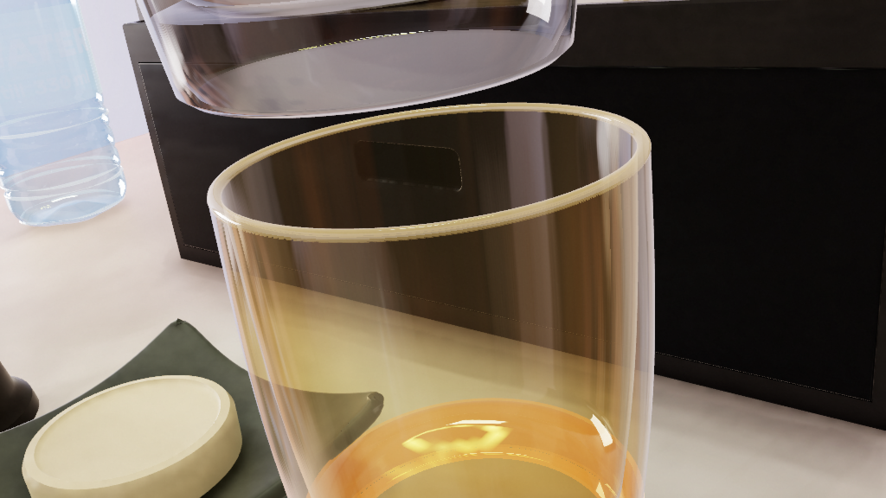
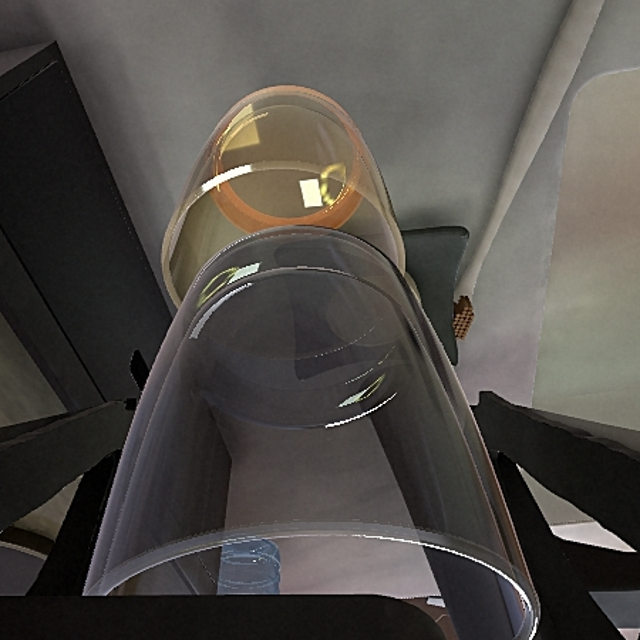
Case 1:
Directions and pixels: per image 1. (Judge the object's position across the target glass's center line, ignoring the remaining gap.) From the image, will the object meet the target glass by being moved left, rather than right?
No
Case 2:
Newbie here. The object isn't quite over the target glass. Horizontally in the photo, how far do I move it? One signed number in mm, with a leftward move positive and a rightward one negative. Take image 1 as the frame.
-6.2 mm
